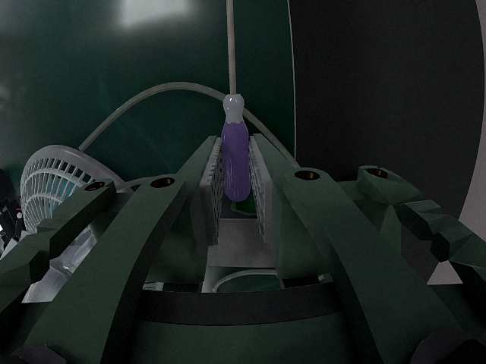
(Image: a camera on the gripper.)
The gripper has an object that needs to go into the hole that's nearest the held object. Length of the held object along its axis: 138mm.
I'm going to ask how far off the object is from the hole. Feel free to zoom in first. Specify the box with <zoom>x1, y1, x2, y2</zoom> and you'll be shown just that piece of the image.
<zoom>170, 100, 320, 250</zoom>
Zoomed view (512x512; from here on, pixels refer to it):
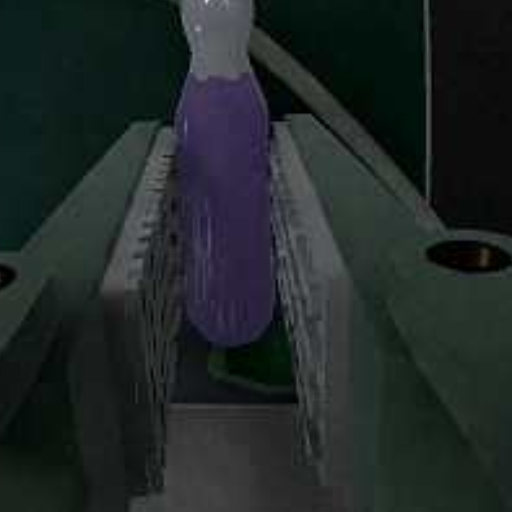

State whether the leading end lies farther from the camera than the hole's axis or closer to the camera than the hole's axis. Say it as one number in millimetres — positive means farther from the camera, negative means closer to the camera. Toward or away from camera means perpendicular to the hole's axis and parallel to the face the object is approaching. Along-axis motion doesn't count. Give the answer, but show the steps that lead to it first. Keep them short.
Leading end at (232, 331), hole at (281, 354)
Gap along the axis ≈ 0.8 mm
Pushed straight in, it lands at (233, 335)
Its miss has a component of 21.9 px farther from the camera
Scale that way ≈ 2.57 px/mm
Offset = 21.9 / 2.57 = 8.5 mm
=> 8.5

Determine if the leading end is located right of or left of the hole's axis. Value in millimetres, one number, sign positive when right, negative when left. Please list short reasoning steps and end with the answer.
Leading end at (232, 331), hole at (281, 354)
Gap along the axis ≈ 0.8 mm
Pushed straight in, it lands at (233, 335)
Its miss has a component of 47.4 px left
Scale that way ≈ 5.65 px/mm
Offset = 47.4 / 5.65 = 8.4 mm
=> -8.4

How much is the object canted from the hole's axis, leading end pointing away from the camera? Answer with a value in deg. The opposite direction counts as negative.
6

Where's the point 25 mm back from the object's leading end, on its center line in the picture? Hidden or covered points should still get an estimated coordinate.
(226, 204)

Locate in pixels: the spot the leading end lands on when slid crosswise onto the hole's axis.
(281, 350)

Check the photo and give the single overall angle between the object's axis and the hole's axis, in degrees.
6
